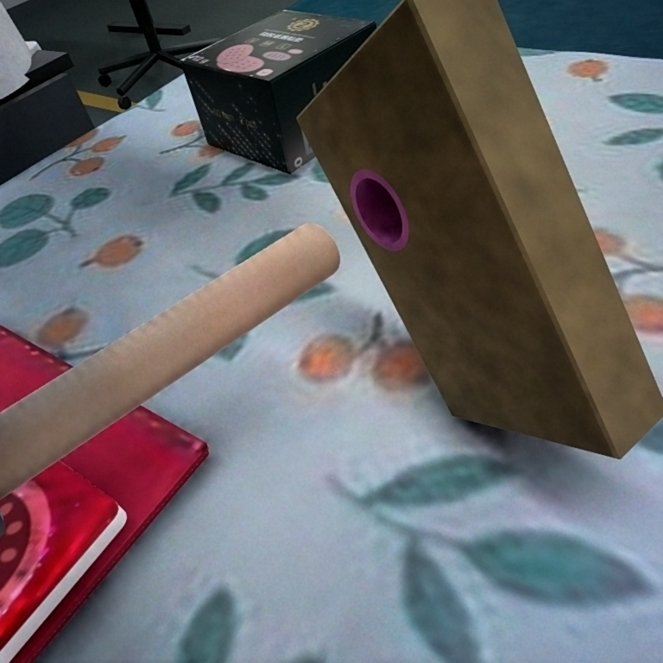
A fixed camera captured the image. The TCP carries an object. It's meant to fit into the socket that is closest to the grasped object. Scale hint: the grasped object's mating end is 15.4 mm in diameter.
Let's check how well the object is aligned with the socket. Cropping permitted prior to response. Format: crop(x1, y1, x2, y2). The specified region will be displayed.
crop(100, 90, 450, 440)
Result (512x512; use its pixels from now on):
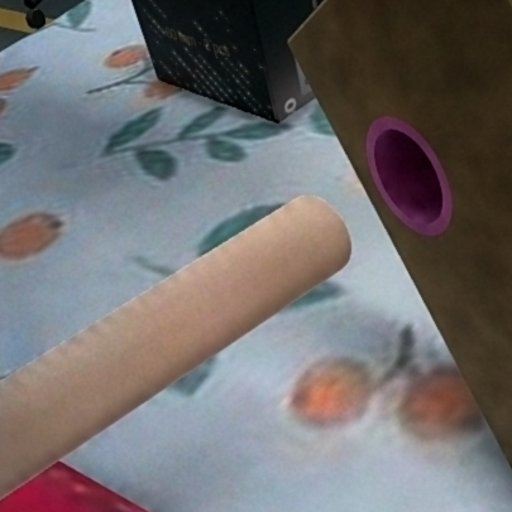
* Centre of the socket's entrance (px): (407, 178)
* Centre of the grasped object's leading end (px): (336, 222)
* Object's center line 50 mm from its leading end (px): (102, 373)
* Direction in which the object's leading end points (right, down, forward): [0.76, -0.55, 0.34]
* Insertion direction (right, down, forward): [0.78, -0.52, 0.33]
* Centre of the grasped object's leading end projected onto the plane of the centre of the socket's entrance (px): (398, 186)

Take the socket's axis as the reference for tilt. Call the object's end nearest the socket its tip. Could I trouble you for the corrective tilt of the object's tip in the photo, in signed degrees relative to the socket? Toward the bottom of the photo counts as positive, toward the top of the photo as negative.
+2°

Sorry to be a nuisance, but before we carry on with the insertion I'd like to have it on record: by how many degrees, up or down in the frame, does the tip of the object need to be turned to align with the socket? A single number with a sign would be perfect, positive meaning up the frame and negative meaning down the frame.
-2°

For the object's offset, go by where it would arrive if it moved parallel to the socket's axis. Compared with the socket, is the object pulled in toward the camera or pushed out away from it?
Pushed out

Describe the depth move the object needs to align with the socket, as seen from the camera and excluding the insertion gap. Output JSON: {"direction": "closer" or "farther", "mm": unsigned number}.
{"direction": "closer", "mm": 4.4}

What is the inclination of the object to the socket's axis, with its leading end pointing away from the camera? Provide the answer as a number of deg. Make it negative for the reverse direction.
+1

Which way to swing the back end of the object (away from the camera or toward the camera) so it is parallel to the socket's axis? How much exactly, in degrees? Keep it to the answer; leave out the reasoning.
Away, 1 degree
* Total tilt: 2 degrees
